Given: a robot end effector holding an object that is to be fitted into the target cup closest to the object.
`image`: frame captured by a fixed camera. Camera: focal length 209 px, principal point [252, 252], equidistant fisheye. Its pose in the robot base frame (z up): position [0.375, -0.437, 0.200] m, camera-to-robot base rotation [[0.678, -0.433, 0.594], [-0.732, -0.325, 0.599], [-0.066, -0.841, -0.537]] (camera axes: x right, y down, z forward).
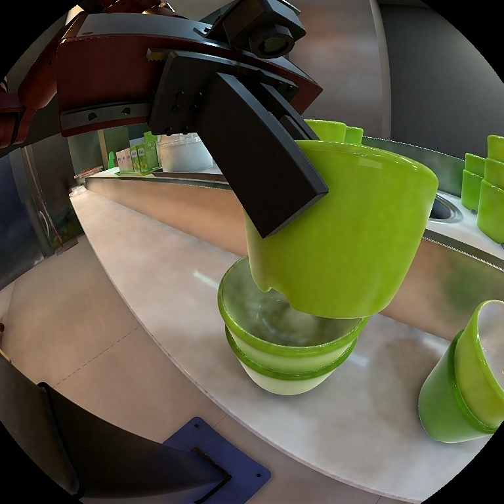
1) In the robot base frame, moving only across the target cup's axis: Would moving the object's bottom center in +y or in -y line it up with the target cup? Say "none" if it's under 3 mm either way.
+y
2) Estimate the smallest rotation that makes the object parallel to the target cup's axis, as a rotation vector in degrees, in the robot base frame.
[4, -14, 0]
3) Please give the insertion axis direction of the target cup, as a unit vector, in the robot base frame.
[0.00, 0.00, -1.00]
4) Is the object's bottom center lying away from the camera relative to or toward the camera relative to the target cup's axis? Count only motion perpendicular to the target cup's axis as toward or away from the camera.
Toward
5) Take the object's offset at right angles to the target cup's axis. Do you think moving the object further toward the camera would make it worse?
Yes
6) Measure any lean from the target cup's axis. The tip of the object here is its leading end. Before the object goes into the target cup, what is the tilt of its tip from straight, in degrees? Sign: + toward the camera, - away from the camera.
+14°
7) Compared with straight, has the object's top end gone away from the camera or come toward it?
Away
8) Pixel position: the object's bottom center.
[323, 276]
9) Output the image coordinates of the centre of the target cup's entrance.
[296, 282]
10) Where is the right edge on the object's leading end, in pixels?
[389, 285]
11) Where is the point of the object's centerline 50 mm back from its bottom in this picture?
[335, 195]
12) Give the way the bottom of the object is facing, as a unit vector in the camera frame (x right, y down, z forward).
[-0.05, 0.94, 0.34]
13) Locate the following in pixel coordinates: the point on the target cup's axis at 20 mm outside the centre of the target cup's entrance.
[298, 259]
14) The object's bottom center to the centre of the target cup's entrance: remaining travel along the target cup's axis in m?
0.014 m
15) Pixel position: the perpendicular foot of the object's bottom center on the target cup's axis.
[297, 267]
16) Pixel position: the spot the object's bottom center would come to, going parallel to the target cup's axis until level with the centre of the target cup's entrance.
[320, 291]
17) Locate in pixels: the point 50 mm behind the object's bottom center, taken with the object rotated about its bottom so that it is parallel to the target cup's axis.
[333, 198]
